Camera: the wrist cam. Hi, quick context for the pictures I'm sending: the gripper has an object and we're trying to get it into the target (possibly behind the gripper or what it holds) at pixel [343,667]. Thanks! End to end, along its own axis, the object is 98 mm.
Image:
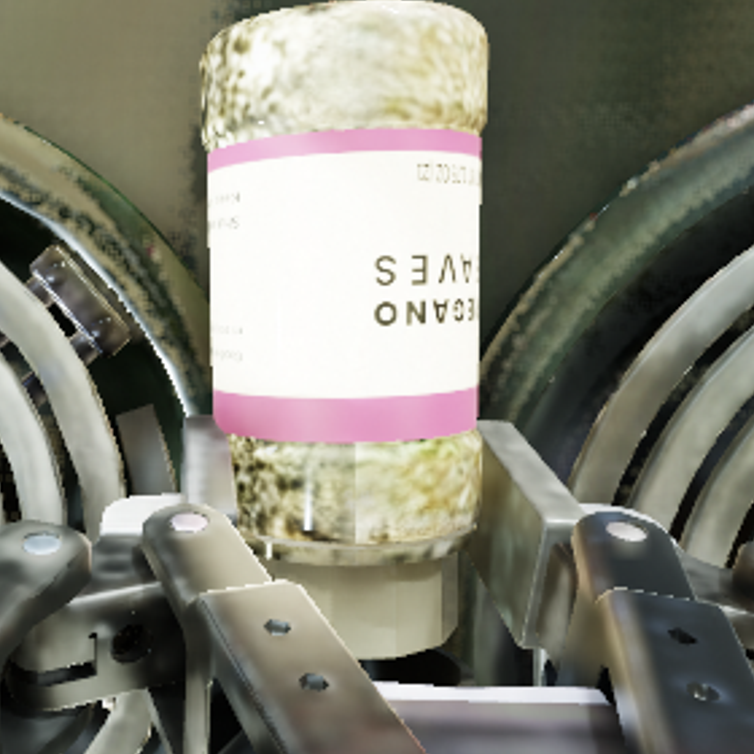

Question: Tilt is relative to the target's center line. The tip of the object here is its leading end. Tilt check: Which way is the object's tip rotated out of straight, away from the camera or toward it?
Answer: The tip is rotated 3° away from the camera.
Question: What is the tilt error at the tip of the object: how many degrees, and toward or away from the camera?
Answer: 3° away from the camera
